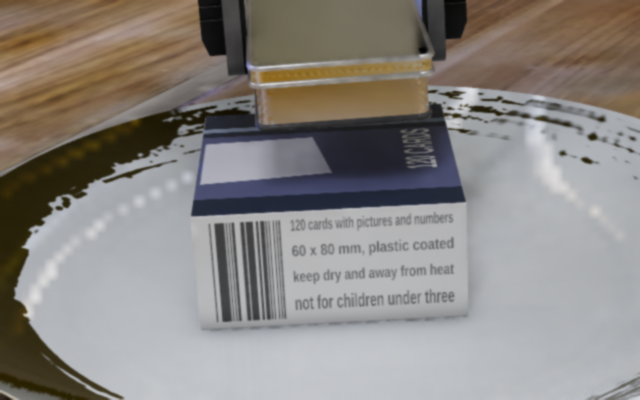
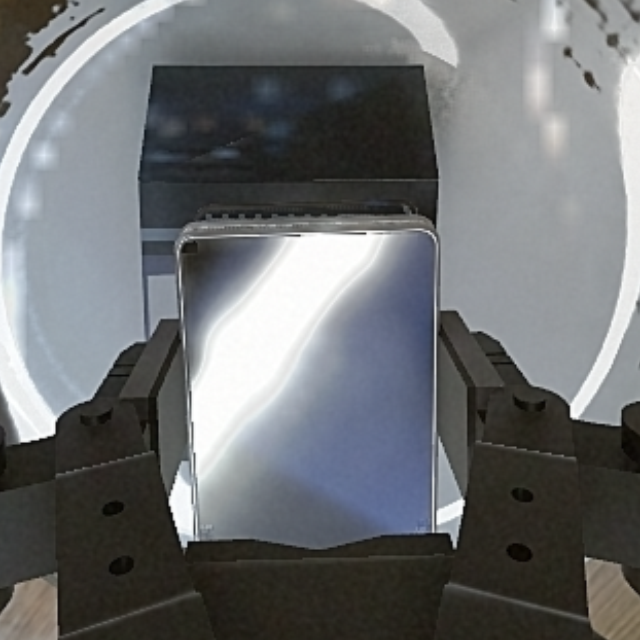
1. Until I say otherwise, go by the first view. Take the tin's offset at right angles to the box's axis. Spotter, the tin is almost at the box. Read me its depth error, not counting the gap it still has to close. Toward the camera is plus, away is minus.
-5.3 mm
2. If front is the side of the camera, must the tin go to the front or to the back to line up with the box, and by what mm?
To the front, 5.3 mm.
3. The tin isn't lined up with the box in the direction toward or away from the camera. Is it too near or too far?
Too far
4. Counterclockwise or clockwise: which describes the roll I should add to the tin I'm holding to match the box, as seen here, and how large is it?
Clockwise, 2°.
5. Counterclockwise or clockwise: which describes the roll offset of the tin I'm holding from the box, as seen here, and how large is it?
Counterclockwise, 2°.
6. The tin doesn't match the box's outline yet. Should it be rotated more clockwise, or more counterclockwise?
It should be rotated more clockwise.
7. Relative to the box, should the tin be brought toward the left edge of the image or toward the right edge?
It should be brought toward the left edge.
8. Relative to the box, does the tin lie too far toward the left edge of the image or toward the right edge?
It lies too far toward the right edge.
